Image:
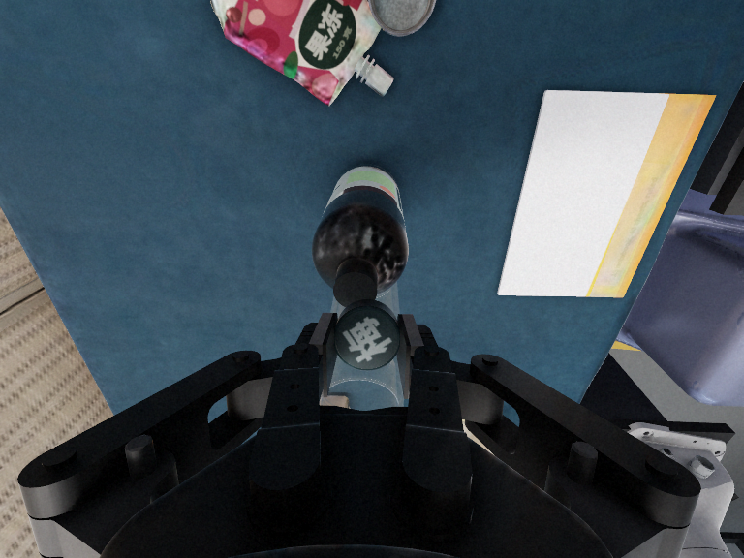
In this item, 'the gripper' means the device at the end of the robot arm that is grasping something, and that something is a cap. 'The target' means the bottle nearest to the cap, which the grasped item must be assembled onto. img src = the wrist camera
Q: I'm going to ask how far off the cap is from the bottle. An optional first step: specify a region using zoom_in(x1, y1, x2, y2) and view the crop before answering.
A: zoom_in(280, 230, 430, 380)
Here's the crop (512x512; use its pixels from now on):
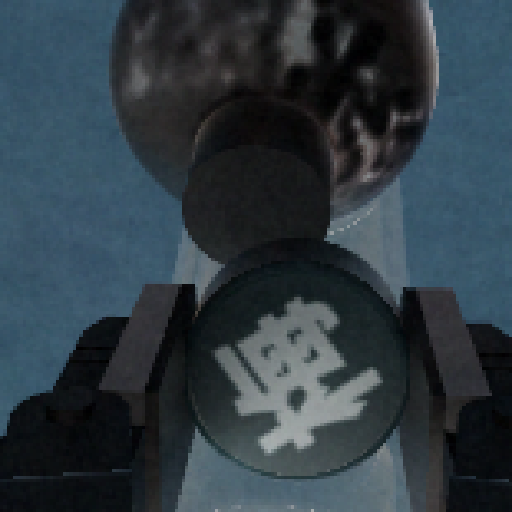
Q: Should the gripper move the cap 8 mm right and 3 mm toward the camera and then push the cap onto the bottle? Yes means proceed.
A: No. That move goes the wrong way. Swing the cap's rear end 20.8 deg away from the camera, pivoting on its leading end. Shift the cap 8 mm left and 3 mm toward the camera. Then slide it straight on.
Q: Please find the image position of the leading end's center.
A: (298, 340)
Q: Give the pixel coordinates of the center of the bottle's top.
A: (256, 211)
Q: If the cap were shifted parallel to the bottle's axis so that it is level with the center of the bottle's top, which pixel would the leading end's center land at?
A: (303, 232)
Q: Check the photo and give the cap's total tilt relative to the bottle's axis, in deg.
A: 20.8 deg
